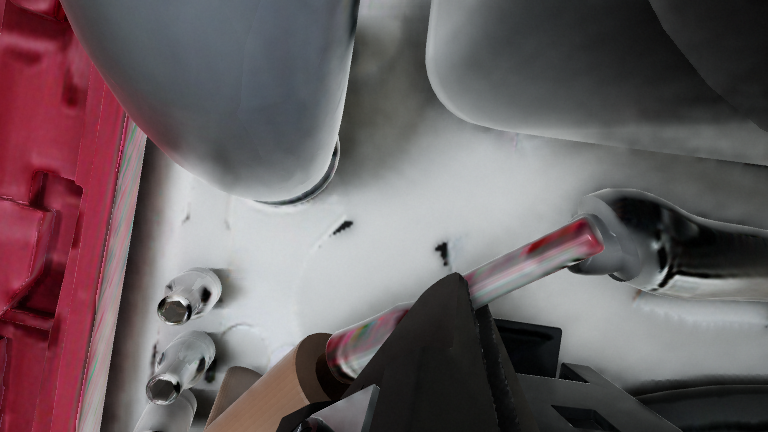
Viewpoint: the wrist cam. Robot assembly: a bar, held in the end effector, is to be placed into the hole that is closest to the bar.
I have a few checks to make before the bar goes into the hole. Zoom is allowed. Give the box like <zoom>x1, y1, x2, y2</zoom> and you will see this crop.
<zoom>260, 162, 530, 432</zoom>
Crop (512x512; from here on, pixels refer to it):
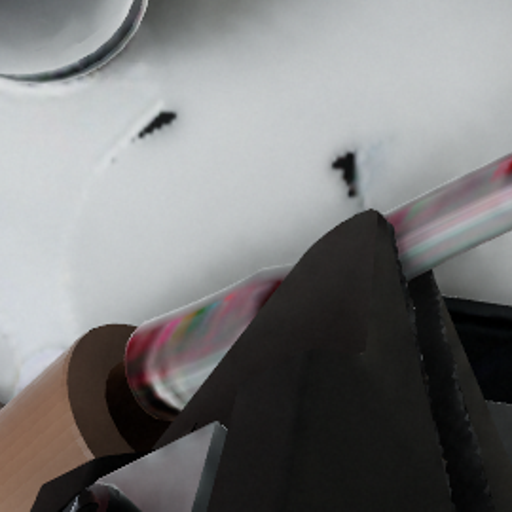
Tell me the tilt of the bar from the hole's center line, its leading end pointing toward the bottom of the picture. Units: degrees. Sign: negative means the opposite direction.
-12
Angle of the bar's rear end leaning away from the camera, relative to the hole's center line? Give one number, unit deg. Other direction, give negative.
0
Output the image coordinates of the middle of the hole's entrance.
(151, 410)
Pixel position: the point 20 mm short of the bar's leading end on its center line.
(319, 297)
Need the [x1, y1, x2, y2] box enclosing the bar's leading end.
[117, 328, 186, 425]
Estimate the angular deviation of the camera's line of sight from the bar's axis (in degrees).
52°
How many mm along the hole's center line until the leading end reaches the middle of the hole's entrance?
2.3 mm
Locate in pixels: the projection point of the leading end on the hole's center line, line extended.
(165, 398)
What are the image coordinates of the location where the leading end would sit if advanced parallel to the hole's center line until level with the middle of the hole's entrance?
(138, 387)
